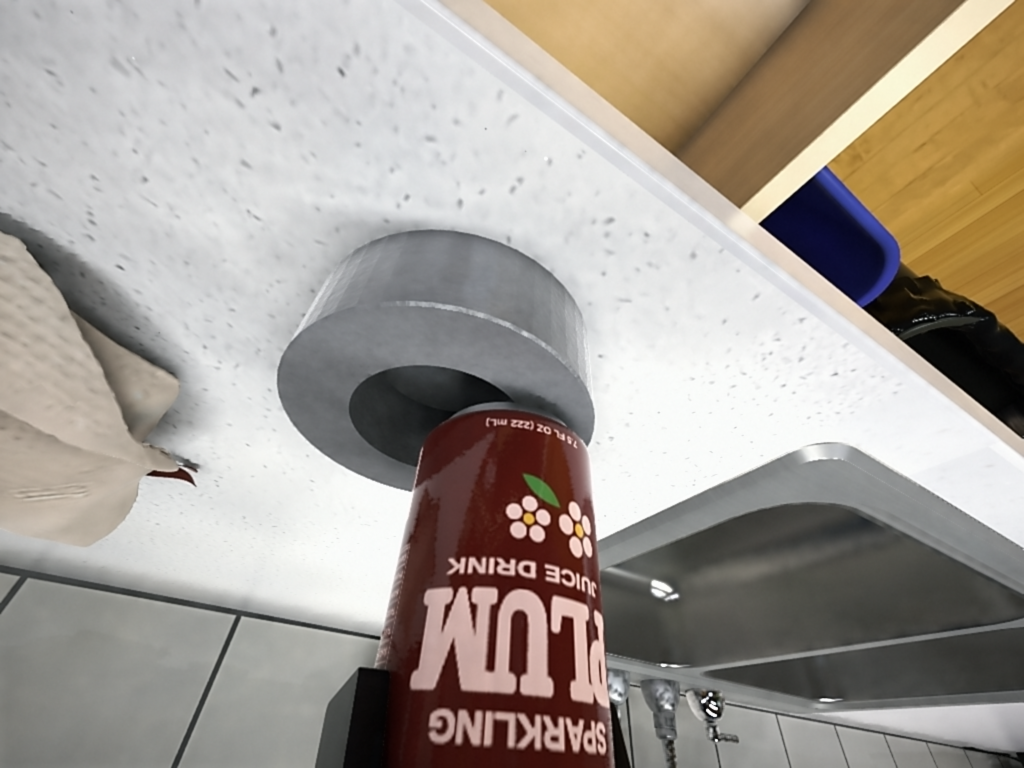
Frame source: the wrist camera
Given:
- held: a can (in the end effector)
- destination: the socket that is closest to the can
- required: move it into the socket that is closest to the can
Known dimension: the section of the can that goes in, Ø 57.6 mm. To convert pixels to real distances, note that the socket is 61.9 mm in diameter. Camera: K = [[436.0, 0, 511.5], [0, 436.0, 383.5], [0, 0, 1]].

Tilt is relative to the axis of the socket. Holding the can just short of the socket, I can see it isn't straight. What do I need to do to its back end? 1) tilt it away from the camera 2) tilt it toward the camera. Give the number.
2

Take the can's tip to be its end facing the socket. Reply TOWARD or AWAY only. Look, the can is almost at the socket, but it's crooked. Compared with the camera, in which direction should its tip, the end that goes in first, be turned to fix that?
AWAY
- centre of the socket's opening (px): [438, 426]
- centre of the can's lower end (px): [507, 440]
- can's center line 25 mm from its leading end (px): [502, 507]
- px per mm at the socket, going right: 2.9
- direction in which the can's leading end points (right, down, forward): [0.05, -0.76, 0.64]
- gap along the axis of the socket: 2 mm
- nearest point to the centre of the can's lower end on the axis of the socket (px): [437, 430]
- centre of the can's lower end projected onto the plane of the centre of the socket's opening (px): [507, 437]
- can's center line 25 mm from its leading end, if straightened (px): [501, 506]
